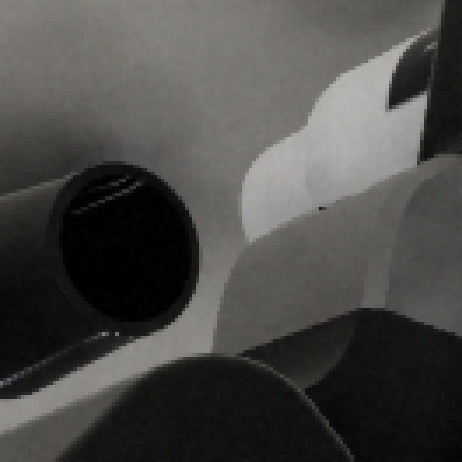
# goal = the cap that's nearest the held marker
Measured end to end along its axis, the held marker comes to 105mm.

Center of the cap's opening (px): (127, 247)
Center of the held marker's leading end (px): (305, 214)
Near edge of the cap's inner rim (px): (66, 271)
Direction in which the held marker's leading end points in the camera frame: [-0.65, 0.31, 0.70]
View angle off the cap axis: 35°
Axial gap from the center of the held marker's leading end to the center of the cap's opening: 24 mm
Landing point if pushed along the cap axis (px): (135, 280)
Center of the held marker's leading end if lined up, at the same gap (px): (296, 178)
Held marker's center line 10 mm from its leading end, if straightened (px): (385, 183)
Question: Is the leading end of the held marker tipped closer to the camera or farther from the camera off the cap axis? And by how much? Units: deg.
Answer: 3° farther
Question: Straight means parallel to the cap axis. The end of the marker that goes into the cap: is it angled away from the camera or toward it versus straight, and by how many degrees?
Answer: Away from the camera, 3°
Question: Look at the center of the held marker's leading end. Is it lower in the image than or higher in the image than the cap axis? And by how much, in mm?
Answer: 3 mm lower
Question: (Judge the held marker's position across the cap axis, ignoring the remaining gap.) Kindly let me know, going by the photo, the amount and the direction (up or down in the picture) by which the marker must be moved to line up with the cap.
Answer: Up, 3 mm
